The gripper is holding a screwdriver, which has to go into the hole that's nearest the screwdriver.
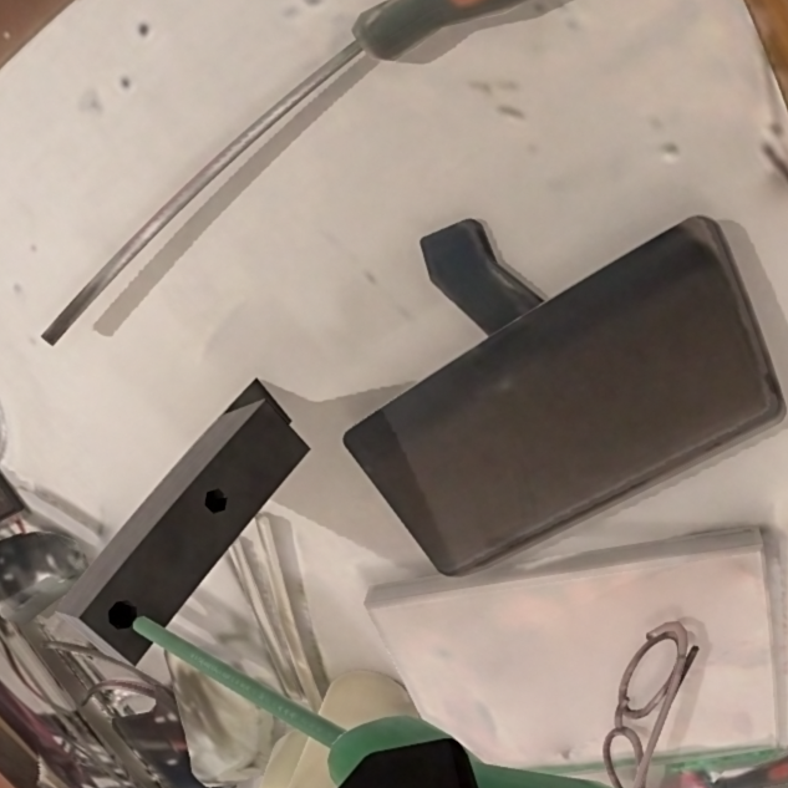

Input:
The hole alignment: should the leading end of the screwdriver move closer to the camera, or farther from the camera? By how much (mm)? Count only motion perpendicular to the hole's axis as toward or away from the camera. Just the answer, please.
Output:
Closer, 2 mm
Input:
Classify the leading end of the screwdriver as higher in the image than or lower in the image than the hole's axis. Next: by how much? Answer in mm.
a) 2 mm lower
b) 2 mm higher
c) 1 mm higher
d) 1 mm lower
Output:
a
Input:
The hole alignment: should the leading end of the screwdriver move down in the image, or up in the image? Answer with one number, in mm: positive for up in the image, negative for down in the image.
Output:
+2
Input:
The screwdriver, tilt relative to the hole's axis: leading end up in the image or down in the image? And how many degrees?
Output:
Up, 6°
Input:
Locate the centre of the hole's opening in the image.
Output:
(122, 614)
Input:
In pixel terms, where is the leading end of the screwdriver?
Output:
(140, 623)
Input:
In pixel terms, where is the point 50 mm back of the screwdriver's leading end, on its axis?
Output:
(198, 660)
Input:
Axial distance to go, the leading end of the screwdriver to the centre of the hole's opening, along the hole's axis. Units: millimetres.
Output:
14 mm
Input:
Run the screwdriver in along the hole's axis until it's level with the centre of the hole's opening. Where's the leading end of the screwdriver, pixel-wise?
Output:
(127, 620)
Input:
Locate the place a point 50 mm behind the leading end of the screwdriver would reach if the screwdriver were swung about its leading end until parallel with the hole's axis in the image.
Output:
(200, 639)
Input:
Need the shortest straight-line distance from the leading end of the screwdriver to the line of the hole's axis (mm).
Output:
3 mm
